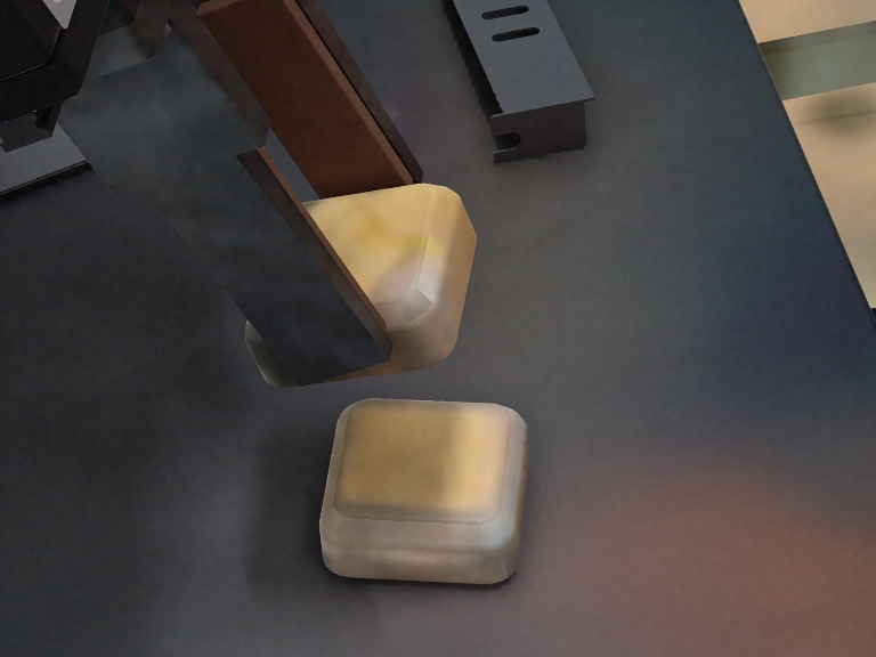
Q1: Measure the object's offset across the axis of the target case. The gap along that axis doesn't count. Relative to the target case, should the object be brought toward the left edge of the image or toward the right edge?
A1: It should be brought toward the right edge.
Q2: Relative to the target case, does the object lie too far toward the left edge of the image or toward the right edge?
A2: It lies too far toward the left edge.
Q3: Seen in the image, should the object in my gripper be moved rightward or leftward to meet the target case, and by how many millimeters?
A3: Rightward, 6.2 mm
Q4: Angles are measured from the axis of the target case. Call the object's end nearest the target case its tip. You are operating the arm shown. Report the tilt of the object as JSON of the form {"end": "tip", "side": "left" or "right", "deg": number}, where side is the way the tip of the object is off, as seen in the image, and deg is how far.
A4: {"end": "tip", "side": "right", "deg": 16}
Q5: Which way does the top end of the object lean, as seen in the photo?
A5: Left
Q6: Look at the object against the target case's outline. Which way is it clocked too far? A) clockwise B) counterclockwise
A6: A
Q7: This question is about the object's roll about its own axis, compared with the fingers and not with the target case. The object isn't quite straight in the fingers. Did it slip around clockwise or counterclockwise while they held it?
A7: It slipped around clockwise, 2 degrees.
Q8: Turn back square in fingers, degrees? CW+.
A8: -2°
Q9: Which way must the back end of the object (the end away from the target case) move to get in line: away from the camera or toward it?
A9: Toward it
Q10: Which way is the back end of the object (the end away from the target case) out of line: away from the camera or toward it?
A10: Away from the camera
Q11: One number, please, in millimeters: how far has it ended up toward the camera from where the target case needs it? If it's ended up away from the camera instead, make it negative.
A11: -1.5 mm
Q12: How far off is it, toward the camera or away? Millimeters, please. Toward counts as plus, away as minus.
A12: -1.5 mm
